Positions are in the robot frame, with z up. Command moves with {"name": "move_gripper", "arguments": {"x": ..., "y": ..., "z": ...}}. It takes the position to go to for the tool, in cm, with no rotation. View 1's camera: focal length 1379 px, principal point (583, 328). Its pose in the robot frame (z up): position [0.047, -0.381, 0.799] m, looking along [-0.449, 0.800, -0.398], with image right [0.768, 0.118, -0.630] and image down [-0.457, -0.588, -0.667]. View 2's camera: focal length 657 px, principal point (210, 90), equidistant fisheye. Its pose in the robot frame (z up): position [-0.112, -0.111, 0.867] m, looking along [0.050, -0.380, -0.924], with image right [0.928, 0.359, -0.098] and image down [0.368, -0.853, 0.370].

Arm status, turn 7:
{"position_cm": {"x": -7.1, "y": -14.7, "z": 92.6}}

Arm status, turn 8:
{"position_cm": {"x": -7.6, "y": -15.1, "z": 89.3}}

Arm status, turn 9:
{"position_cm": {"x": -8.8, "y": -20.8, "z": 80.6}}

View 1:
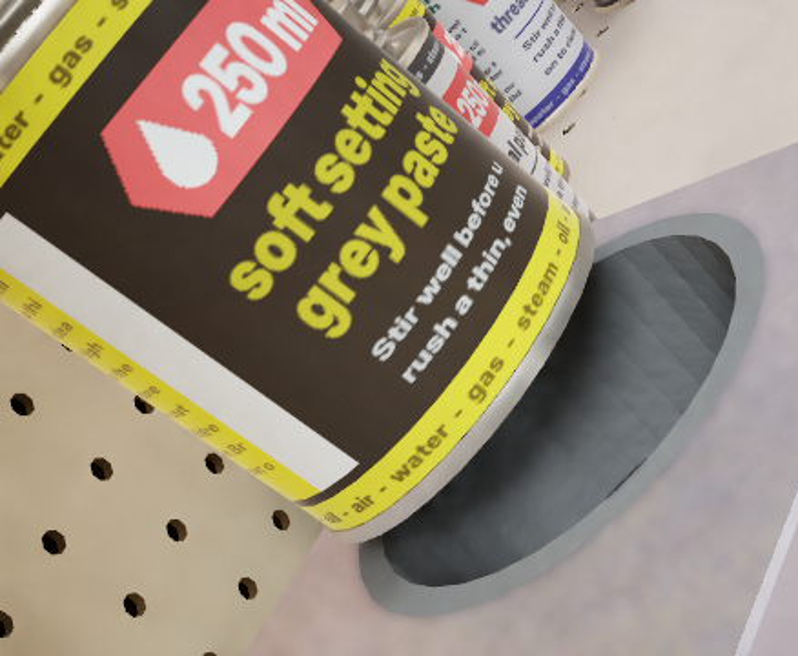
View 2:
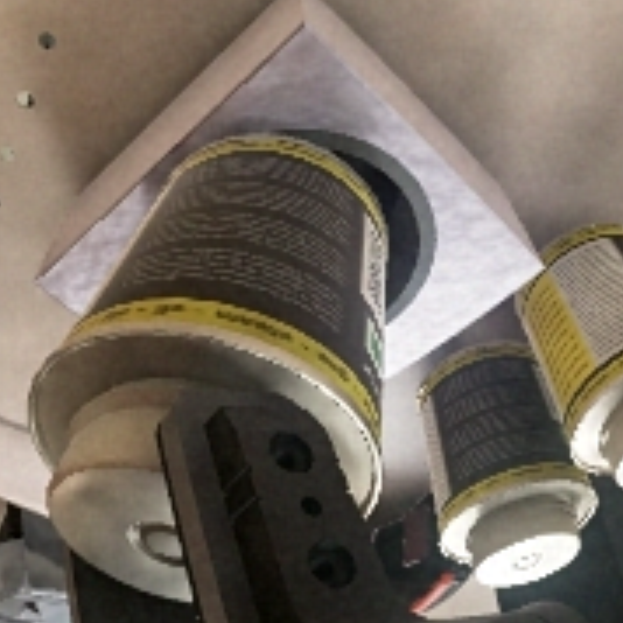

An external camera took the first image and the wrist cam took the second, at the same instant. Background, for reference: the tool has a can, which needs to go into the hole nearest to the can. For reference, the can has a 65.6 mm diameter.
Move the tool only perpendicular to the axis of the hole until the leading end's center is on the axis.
{"name": "move_gripper", "arguments": {"x": -7.5, "y": -21.4, "z": 80.6}}
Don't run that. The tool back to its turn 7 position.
{"name": "move_gripper", "arguments": {"x": -7.1, "y": -14.7, "z": 92.6}}
